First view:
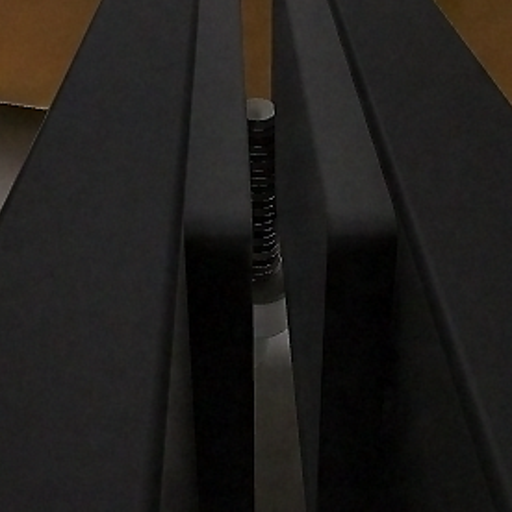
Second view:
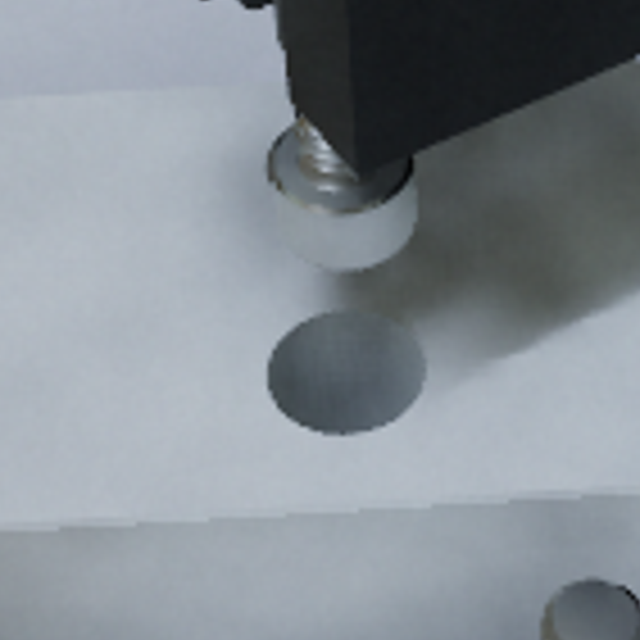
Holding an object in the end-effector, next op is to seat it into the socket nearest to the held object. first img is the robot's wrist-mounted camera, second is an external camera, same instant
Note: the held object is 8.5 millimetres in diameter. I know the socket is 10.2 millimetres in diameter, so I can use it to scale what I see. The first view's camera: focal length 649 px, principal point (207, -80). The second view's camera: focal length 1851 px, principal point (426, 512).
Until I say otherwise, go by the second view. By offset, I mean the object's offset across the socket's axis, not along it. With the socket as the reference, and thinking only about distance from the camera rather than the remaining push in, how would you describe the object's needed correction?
Closer to the camera
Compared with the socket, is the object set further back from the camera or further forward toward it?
Further back
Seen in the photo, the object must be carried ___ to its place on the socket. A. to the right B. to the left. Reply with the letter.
B
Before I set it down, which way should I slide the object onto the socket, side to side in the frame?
Left
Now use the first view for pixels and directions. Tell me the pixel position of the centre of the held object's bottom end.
(258, 305)
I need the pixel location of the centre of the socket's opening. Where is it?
(226, 335)
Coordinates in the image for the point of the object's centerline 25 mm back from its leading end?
(257, 117)
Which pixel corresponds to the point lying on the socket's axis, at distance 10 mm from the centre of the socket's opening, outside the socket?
(226, 273)
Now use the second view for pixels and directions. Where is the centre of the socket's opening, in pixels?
(346, 371)
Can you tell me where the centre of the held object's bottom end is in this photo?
(347, 222)
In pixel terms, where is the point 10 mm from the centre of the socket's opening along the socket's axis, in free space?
(334, 264)
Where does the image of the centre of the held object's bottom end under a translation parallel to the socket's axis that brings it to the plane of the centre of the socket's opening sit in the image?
(356, 314)
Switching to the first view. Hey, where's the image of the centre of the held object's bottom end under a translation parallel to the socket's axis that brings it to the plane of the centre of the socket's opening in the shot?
(257, 360)
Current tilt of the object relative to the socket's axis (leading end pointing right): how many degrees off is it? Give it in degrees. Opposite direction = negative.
1
